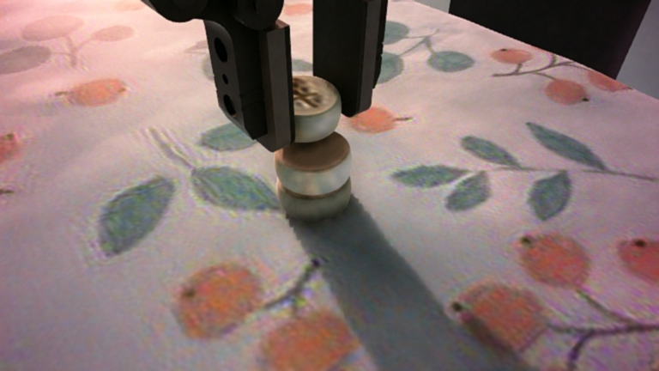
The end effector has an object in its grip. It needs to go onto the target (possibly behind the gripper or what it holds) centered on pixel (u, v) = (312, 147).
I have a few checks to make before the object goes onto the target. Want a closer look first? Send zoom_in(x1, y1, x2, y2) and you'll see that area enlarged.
zoom_in(250, 30, 420, 200)
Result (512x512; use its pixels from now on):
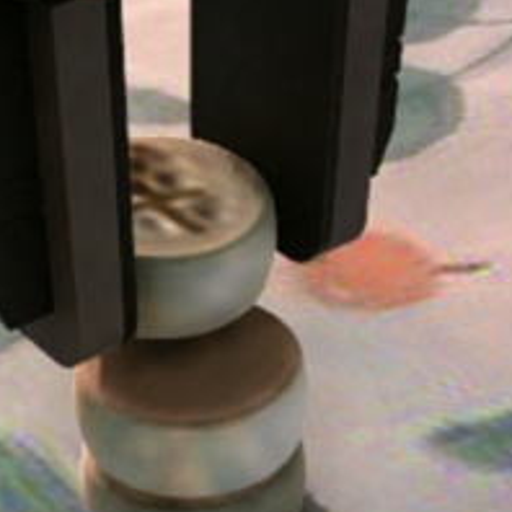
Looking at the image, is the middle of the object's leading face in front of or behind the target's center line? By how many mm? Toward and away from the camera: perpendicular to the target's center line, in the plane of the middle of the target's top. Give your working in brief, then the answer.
Bottom at [156, 272], target at [189, 353]
Gap along the axis ≈ 3.2 mm
Pushed straight on, it lands at [158, 296]
Its miss has a component of 58.1 px away from the viewer
Scale that way ≈ 5.54 px/mm
Offset = 58.1 / 5.54 = 10.5 mm
Answer: Behind, 10.5 mm
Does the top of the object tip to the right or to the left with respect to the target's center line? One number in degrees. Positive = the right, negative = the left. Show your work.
Bottom at [156, 272]
10 mm back along its center line: [158, 194]
If it were straight, that would be at [152, 190]
The difference has a component of 6.3 px to the right
At about 9.75 px/mm, that's 6.3 / 9.75 = 0.6 mm
Its top leans asin(0.6 / 10) = 3° that way, so its bottom points to the left
Answer: 3
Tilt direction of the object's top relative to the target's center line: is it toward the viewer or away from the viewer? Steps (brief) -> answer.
If it were straight, the object would be seen about 56° from end-on
It's seen about 52° from end-on
Its top leans 56 - 52 = 4° toward the viewer, so its bottom points away from the viewer
Answer: Toward
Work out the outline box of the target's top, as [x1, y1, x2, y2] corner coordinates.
[74, 289, 304, 427]
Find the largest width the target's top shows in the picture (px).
230 px
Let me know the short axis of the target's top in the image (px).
138 px
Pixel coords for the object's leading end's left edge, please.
[44, 271]
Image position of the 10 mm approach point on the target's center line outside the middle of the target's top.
[186, 272]
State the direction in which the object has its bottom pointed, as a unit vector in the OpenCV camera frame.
[-0.06, 0.70, 0.71]
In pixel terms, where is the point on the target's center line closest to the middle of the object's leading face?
[188, 328]
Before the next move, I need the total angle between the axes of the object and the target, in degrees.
5°
